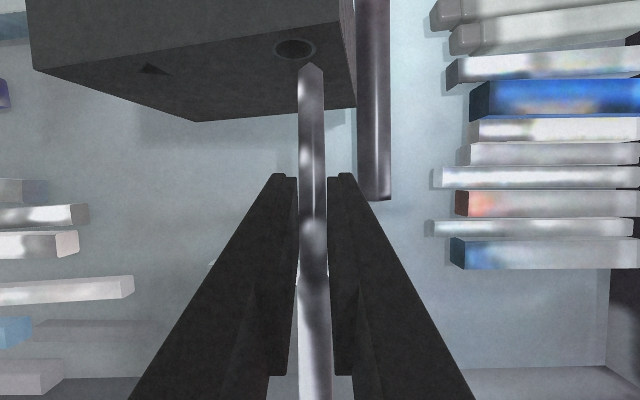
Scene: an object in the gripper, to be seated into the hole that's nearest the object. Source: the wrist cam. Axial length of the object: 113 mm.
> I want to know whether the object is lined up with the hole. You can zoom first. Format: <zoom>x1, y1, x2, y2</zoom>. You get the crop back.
<zoom>220, 0, 400, 180</zoom>
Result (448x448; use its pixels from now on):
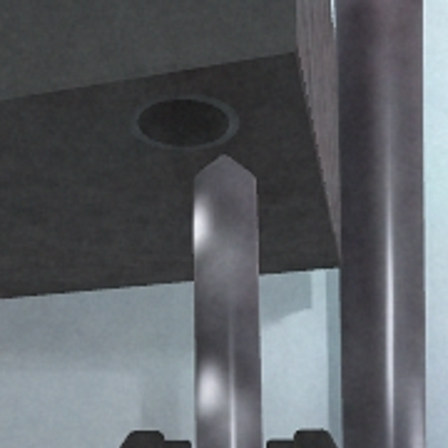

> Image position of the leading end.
(224, 157)

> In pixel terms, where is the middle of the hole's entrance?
(183, 124)

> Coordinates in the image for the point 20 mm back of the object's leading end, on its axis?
(227, 312)

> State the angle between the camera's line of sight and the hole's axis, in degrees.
63

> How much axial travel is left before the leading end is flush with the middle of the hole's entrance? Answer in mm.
4 mm

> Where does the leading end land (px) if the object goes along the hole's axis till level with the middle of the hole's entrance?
(223, 126)

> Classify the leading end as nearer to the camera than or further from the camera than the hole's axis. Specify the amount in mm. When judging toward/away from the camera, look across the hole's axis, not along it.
1 mm further

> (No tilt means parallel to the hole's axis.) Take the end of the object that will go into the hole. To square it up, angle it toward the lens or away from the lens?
Toward the lens
